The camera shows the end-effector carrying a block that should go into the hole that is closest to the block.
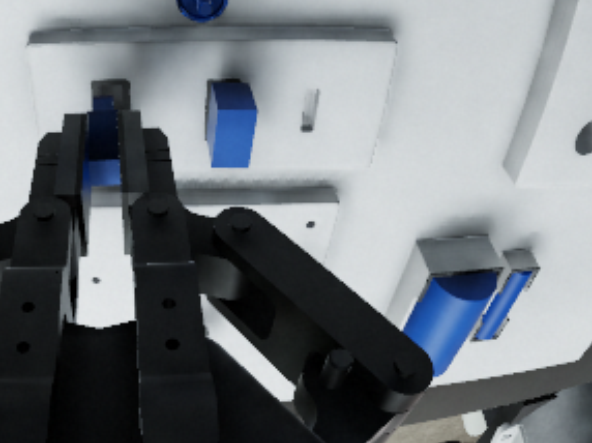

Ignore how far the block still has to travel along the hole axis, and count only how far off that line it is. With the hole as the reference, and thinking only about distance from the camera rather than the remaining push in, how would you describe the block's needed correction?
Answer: Closer to the camera
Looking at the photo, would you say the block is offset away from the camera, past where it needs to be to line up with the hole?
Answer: Yes
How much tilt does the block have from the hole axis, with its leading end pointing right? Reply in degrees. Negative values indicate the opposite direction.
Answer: -3
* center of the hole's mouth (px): (111, 111)
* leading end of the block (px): (104, 119)
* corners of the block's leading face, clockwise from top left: (92, 96), (113, 95), (115, 140), (96, 141)
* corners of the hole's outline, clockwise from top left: (98, 85), (122, 84), (124, 136), (102, 137)
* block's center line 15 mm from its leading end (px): (104, 148)
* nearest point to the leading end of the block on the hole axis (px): (111, 114)
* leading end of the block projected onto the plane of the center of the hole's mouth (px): (104, 116)
